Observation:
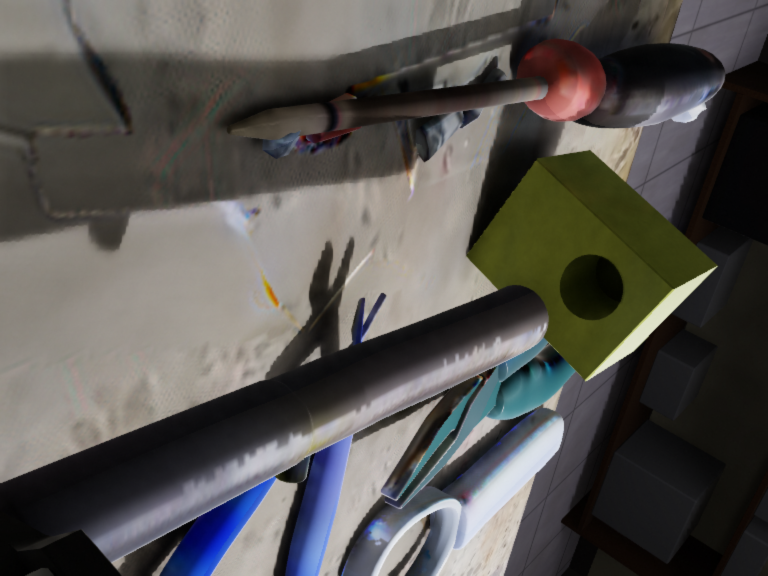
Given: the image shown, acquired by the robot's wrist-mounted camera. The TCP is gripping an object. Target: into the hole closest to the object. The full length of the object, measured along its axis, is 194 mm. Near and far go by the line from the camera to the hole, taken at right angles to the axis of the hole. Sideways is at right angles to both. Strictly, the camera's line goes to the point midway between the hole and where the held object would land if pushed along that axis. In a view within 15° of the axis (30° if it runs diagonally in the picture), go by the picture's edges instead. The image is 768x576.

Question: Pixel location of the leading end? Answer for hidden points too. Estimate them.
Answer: (518, 316)

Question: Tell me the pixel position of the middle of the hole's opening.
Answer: (590, 287)

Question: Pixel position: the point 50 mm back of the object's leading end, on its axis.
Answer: (402, 369)

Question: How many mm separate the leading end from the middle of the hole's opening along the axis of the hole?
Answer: 33.6 mm

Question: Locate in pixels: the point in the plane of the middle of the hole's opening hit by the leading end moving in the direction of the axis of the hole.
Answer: (576, 291)

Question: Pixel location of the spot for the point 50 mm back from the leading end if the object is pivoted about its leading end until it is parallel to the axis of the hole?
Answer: (404, 367)

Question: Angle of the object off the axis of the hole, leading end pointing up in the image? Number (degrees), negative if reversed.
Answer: +0.4

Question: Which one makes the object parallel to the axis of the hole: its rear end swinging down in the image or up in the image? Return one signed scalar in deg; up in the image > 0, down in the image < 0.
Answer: +0.4

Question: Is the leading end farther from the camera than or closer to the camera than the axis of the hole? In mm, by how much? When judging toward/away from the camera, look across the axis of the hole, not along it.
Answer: farther, 4.7 mm

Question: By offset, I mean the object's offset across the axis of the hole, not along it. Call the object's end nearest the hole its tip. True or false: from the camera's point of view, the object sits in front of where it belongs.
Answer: False

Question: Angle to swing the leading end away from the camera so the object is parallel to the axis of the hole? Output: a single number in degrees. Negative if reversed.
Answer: +0.8
